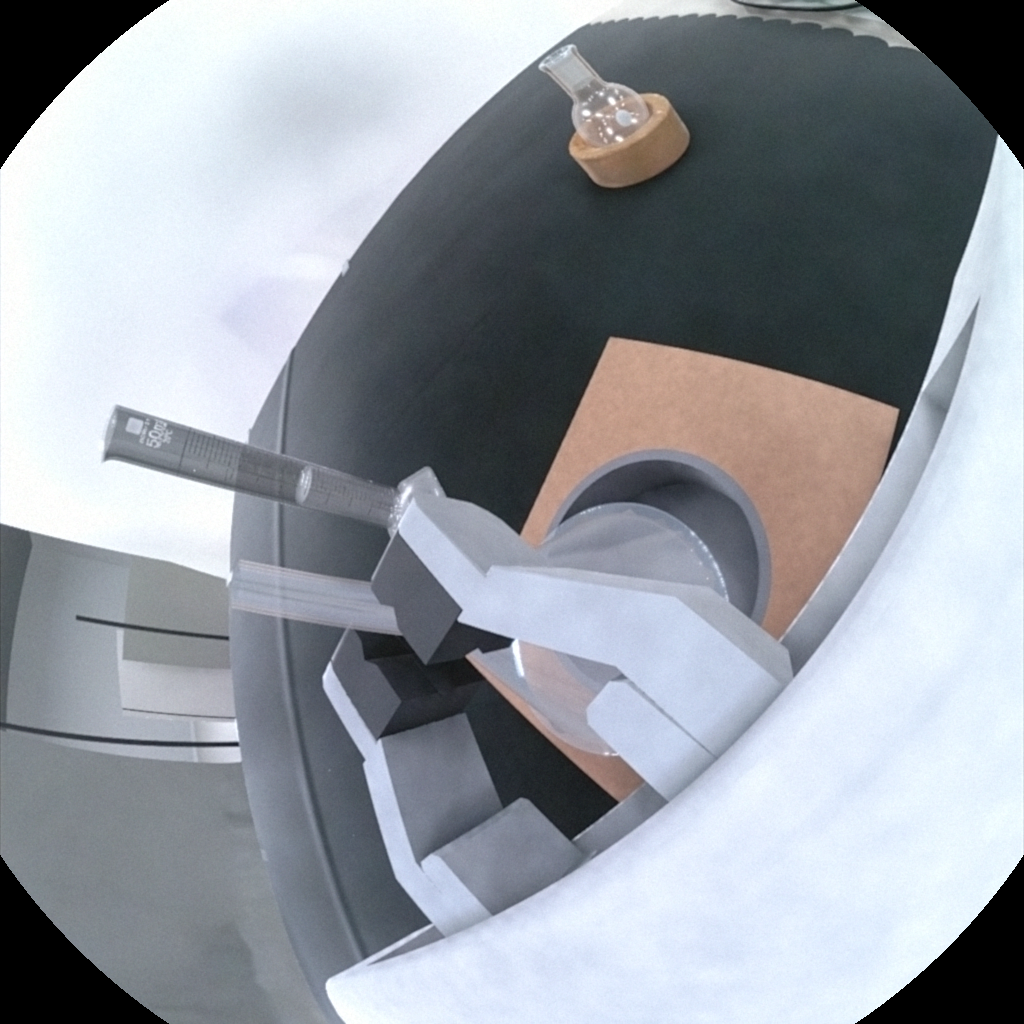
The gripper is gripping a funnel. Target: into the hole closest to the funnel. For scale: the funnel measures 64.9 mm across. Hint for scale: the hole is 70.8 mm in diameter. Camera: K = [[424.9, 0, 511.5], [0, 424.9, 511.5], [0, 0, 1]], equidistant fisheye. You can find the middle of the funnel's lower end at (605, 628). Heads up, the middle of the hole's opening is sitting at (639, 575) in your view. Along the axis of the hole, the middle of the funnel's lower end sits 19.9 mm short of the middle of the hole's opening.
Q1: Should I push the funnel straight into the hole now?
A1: Not yet. Swing the funnel's rear end 2 degrees toward the bottom of the picture, pivoting on its leading end. Shift the funnel 15.1 mm toward the top of the picture. Then slide it straight in.
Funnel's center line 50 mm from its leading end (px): (446, 617)
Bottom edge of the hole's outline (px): (626, 694)
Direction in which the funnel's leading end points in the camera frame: [0.68, 0.24, 0.69]
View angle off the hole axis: 25 degrees
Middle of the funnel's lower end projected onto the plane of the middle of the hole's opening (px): (638, 627)
